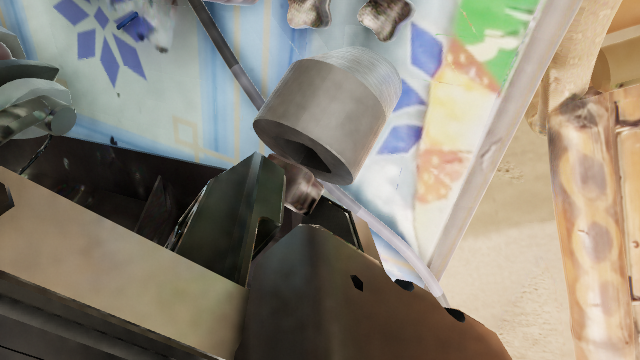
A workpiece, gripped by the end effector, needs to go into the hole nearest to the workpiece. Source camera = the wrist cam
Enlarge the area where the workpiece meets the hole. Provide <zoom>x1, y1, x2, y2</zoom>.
<zoom>240, 110, 360, 230</zoom>
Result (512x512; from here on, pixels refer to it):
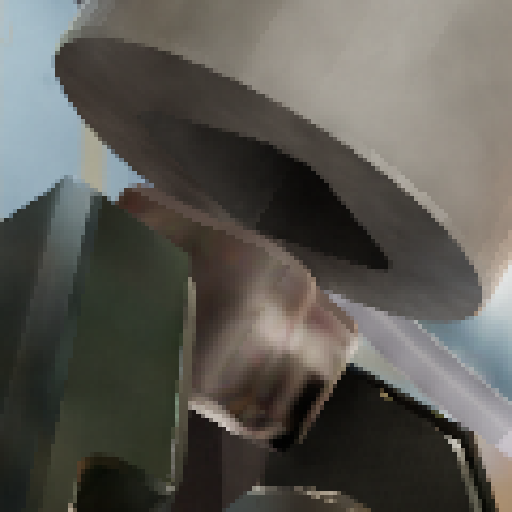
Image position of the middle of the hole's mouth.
(265, 192)
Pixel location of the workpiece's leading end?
(249, 256)
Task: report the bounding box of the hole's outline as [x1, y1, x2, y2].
[120, 102, 406, 279]
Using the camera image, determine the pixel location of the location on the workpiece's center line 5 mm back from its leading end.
(217, 308)
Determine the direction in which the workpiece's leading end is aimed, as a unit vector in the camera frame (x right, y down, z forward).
[0.51, -0.84, 0.19]
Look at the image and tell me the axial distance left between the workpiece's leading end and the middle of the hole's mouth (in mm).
4.7
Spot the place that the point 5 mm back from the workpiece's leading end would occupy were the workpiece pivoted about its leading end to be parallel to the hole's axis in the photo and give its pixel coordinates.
(218, 308)
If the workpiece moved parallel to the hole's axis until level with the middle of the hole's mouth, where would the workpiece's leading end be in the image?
(277, 209)
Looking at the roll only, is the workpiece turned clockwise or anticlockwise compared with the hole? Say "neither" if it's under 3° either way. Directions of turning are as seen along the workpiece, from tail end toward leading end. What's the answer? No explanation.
Clockwise
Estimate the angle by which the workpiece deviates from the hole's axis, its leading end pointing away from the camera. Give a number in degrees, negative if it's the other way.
-4
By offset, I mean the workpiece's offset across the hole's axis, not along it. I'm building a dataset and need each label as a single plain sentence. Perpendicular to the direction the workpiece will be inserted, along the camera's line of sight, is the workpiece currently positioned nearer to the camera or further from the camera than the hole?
It is positioned further from the camera.
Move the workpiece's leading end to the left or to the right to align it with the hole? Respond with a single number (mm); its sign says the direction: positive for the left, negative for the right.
1.6
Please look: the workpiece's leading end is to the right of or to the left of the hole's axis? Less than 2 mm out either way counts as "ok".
ok
